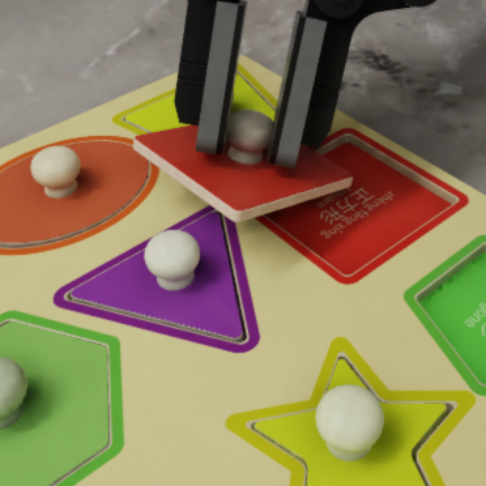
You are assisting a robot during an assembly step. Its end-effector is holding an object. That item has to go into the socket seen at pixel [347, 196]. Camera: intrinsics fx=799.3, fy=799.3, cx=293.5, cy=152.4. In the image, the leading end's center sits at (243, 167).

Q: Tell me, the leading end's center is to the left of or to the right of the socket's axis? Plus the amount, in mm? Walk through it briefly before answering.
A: Leading end at (243, 167), socket at (347, 196)
Gap along the axis ≈ 13.0 mm
Pushed straight in, it lands at (245, 204)
Its miss has a component of 102.0 px to the left
Scale that way ≈ 3.64 px/mm
Offset = 102.0 / 3.64 = 28.0 mm
So: left, 28.0 mm
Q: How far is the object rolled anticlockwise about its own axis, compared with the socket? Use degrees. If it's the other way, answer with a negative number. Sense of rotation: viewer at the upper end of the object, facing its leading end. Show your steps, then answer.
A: Across its leading end, its midline runs from (193, 134) to (298, 203)
Matched to the socket, that would run from (195, 133) to (296, 204)
So it's rolled about 2° anticlockwise
So: 2
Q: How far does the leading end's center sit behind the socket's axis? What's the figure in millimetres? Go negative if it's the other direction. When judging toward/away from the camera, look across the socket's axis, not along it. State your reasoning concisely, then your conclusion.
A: Leading end at (243, 167), socket at (347, 196)
Gap along the axis ≈ 13.0 mm
Pushed straight in, it lands at (245, 204)
Its miss has a component of 5.6 px toward the viewer
Scale that way ≈ 2.35 px/mm
Offset = 5.6 / 2.35 = 2.4 mm
So: -2.4
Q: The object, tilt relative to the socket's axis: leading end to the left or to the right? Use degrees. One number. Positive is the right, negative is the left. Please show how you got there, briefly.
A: Leading end at (243, 167)
10 mm back along its center line: (249, 133)
If it were straight, that would be at (240, 136)
The difference has a component of 8.1 px to the right
At about 3.88 px/mm, that's 8.1 / 3.88 = 2.1 mm
Its upper end leans asin(2.1 / 10) = 12° that way, so its leading end points to the left
So: -12
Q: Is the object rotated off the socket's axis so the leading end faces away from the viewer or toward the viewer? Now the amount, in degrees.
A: toward, 12°
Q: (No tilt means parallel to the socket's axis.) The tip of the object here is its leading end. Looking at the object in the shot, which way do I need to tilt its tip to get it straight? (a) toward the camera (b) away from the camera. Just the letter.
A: b
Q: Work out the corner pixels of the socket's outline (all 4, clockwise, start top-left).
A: (236, 194), (347, 132), (460, 199), (347, 277)
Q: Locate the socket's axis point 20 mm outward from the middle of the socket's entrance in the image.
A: (349, 138)
